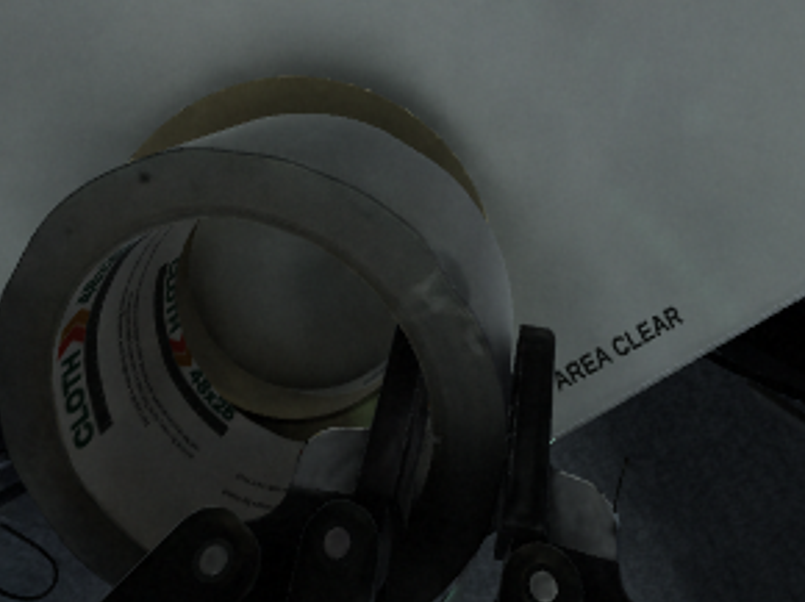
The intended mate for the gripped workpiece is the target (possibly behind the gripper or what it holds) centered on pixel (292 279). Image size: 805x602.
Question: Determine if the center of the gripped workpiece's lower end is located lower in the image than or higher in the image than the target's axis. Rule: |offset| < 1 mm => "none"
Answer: lower

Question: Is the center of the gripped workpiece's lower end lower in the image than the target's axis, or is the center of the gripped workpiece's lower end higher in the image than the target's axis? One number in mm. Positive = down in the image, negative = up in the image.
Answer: 5.0

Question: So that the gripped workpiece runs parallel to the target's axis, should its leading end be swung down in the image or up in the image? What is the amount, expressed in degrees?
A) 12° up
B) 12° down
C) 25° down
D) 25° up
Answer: B

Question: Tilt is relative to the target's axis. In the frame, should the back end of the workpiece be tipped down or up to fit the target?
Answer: up

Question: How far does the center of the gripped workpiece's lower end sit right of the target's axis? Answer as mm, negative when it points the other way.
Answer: 8.4

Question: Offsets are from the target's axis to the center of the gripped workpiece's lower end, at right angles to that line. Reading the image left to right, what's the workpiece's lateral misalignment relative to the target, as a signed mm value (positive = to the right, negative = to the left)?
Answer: +8.4 mm

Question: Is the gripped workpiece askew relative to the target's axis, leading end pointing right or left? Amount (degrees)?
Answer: right, 9°

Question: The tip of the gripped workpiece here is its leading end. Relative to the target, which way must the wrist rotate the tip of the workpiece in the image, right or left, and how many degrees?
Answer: Left, 9 degrees
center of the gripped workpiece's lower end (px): (313, 308)
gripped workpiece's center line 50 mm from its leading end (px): (231, 416)
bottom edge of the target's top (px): (290, 490)
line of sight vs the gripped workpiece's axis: 29°
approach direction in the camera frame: [0.01, 0.04, 1.00]
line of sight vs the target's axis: 13°
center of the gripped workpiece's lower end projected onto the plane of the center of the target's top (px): (322, 297)
